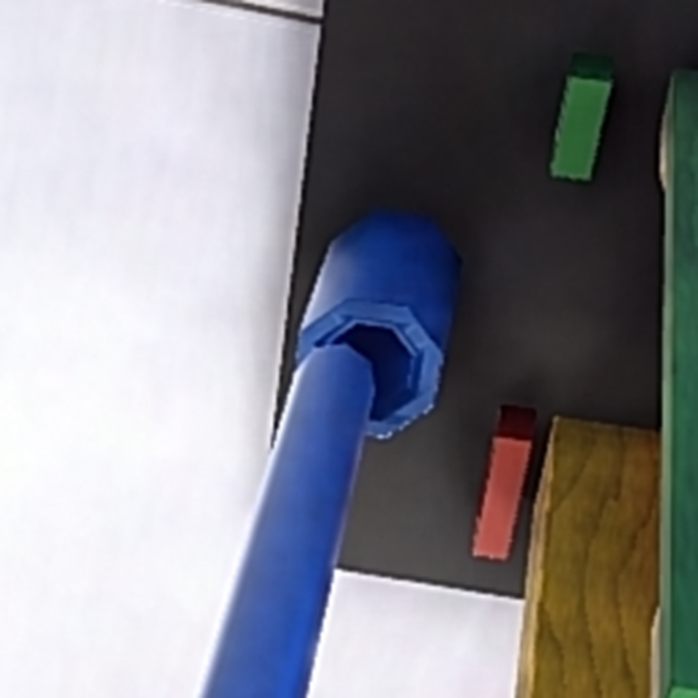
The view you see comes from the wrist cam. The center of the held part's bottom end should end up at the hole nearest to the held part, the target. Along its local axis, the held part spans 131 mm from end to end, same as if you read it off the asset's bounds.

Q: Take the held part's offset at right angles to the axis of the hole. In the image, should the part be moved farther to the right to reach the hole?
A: Yes
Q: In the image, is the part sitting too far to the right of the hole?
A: No
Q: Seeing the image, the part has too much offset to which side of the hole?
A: The left
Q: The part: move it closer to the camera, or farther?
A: Farther
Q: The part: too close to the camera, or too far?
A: Too close
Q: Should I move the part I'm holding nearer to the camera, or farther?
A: I should move it farther.
